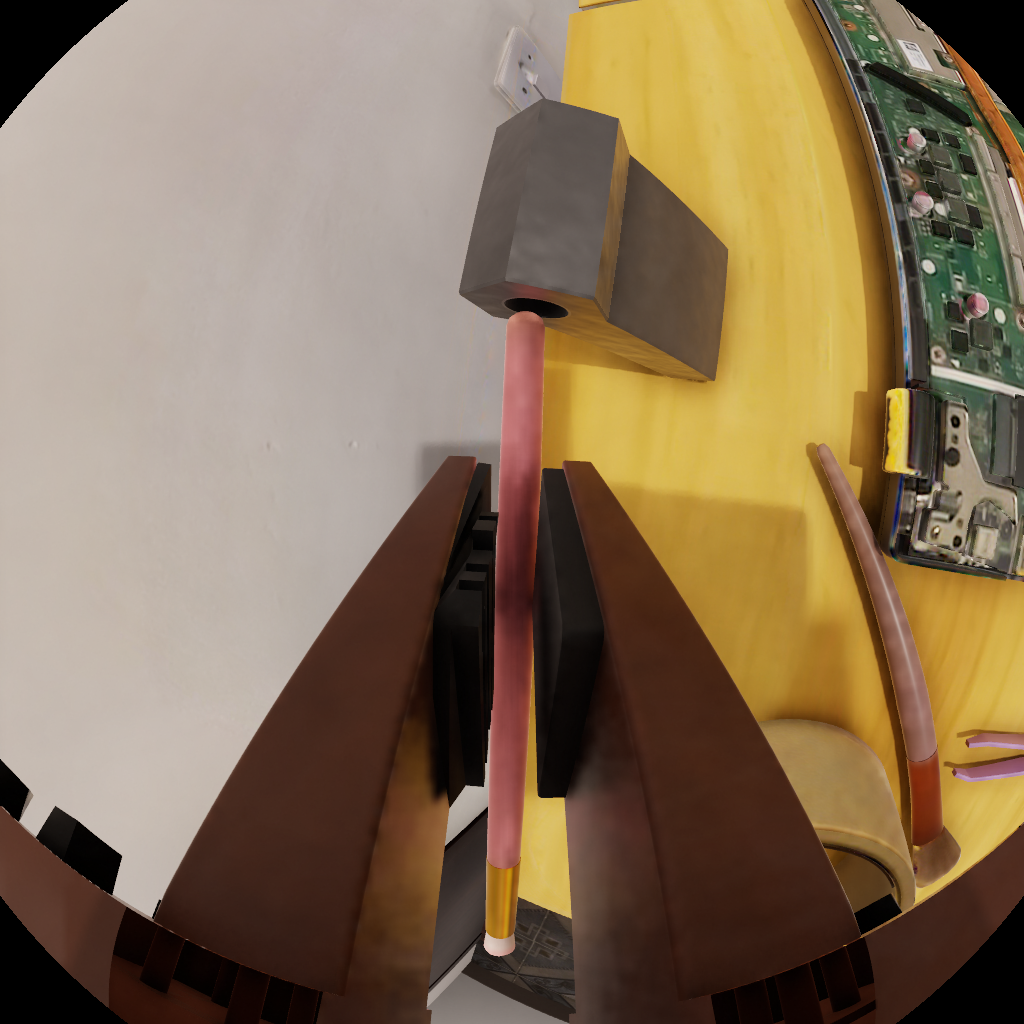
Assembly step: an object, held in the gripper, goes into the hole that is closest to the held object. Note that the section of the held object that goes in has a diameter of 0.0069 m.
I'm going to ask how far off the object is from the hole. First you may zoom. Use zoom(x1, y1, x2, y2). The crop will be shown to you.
zoom(440, 270, 610, 440)
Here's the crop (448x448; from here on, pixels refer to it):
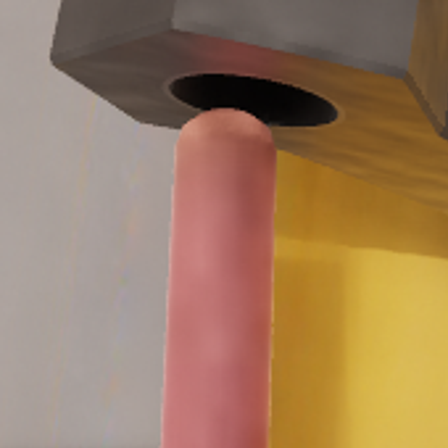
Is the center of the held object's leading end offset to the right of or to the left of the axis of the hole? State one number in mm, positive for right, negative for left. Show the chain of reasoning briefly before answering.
Leading end at (226, 116), hole at (253, 101)
Gap along the axis ≈ 1.4 mm
Pushed straight in, it lands at (230, 97)
Its miss has a component of 24.1 px left
Scale that way ≈ 14.81 px/mm
Offset = 24.1 / 14.81 = 1.6 mm
=> -1.6
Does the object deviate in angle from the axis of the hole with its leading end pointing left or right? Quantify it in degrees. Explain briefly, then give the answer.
Leading end at (226, 116)
10 mm back along its center line: (221, 253)
If it were straight, that would be at (202, 256)
The difference has a component of 18.9 px right
At about 15.13 px/mm, that's 18.9 / 15.13 = 1.2 mm
Its tail end leans asin(1.2 / 10) = 7° that way, so its leading end points left
=> Left, 7°
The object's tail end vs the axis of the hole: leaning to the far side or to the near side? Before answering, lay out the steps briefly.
If it were straight, the object would be seen about 75° from end-on
It's seen about 66° from end-on
Its tail end leans 75 - 66 = 9° to the near side, so its leading end points to the far side
=> Near side
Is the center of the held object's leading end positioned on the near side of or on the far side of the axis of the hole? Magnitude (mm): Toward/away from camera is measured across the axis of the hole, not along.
0.0 mm
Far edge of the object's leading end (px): (225, 133)
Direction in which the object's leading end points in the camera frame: [0.04, -1.00, -0.04]
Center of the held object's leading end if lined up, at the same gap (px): (250, 120)
